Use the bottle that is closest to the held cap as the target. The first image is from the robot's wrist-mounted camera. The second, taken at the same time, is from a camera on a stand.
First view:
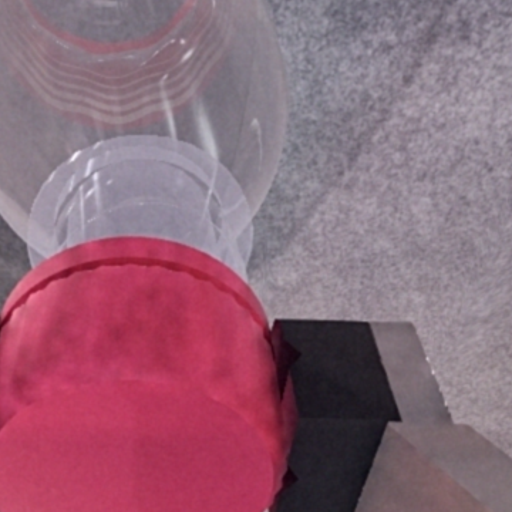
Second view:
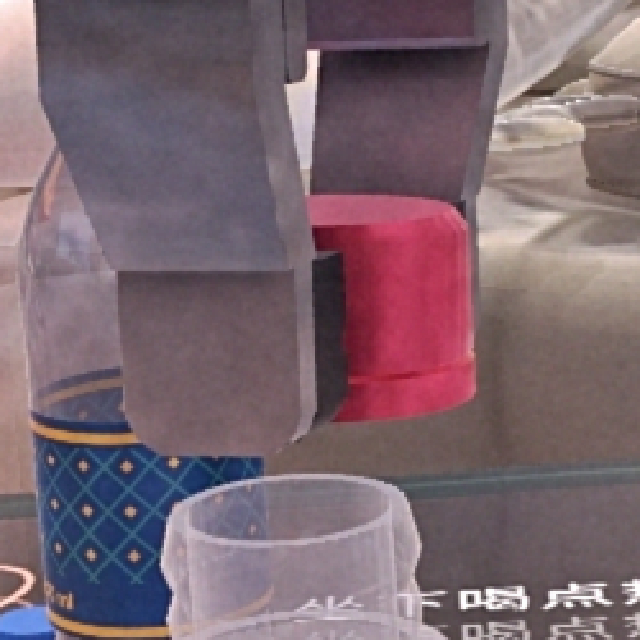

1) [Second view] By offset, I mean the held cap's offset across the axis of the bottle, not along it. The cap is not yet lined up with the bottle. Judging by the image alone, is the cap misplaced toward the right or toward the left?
Toward the right

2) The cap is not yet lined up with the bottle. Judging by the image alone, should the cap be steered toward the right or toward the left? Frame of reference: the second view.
Toward the left

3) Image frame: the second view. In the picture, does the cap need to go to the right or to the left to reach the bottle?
It needs to go to the left.

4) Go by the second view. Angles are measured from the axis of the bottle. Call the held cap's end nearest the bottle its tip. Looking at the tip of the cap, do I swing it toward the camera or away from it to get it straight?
Away

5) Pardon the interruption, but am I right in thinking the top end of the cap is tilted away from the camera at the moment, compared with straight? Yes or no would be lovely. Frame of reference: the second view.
Yes

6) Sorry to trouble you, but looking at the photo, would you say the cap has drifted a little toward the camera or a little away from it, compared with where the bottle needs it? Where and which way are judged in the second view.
away

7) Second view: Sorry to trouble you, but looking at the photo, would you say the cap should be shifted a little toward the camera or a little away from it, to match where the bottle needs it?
toward

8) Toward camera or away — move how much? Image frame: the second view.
1 mm toward the camera.

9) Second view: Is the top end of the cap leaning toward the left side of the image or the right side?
Right side

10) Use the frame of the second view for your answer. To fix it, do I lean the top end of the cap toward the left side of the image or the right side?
Left side

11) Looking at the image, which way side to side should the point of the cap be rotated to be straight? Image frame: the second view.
Right
